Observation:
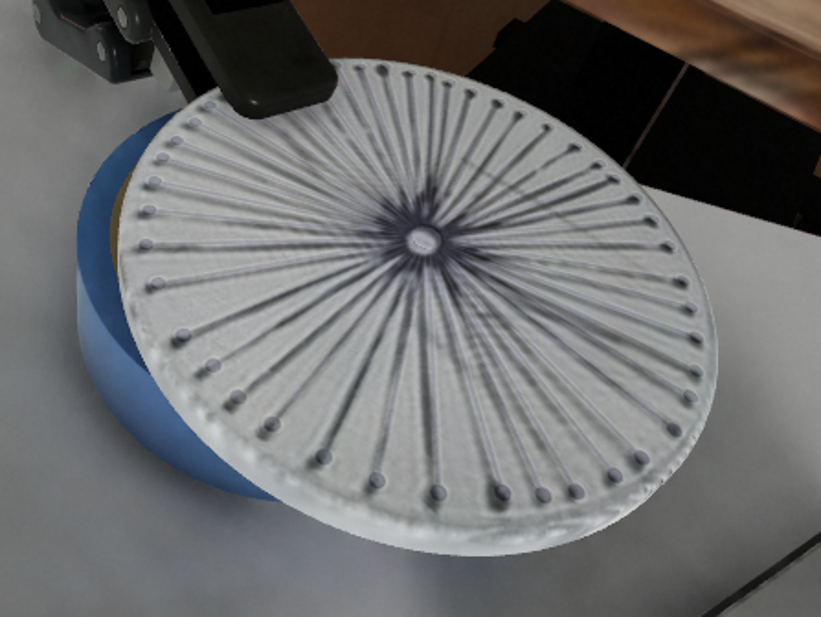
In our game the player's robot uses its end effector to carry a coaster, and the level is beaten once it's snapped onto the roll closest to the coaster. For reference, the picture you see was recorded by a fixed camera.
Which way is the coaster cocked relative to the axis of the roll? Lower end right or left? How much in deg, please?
left, 0.2 degrees
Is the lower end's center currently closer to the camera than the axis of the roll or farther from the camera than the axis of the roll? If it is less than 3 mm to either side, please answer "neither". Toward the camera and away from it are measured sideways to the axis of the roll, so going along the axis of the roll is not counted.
closer
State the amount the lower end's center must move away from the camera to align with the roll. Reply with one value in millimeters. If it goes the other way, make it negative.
20
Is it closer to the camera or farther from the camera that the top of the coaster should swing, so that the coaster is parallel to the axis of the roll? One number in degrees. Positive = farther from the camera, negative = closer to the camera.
-0.5
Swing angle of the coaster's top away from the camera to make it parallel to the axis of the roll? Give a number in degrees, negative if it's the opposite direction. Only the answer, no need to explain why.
-0.5
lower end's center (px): (414, 266)
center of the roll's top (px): (308, 233)
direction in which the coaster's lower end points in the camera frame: [-0.19, 0.71, 0.68]
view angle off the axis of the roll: 42.7 degrees
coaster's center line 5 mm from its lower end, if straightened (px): (421, 248)
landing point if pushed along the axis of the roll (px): (383, 338)
